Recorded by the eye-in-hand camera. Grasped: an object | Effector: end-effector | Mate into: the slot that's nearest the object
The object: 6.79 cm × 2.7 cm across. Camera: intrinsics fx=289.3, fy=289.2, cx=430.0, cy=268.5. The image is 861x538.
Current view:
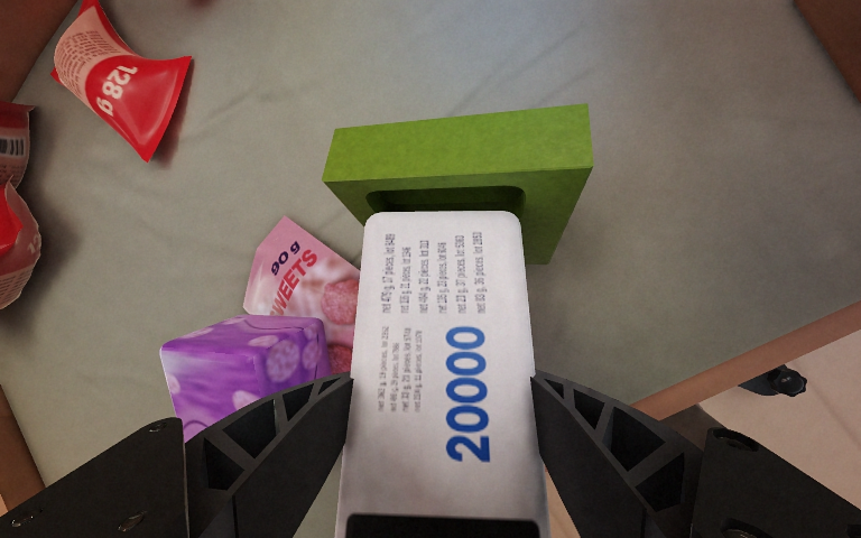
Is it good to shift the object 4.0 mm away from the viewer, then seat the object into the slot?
No. That move goes the wrong way. Tilt the object's rear end 5° to the left, pivoting on its leading end. Roll it 10° anticlockwise, as seen from its rear end. Move the object 4.0 mm toward the viewer. Then push it straight in.
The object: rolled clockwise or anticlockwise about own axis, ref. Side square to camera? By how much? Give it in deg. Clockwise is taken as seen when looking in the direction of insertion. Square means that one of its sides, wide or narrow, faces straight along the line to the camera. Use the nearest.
0°
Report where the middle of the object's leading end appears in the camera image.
(441, 219)
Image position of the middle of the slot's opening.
(443, 207)
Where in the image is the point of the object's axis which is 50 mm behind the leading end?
(441, 329)
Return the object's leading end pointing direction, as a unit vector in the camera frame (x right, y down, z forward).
[0.01, -0.95, 0.33]
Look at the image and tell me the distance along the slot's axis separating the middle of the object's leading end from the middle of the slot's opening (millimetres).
4.2 mm
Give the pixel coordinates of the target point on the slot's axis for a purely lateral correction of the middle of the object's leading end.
(443, 215)
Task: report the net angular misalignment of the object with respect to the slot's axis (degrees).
5°
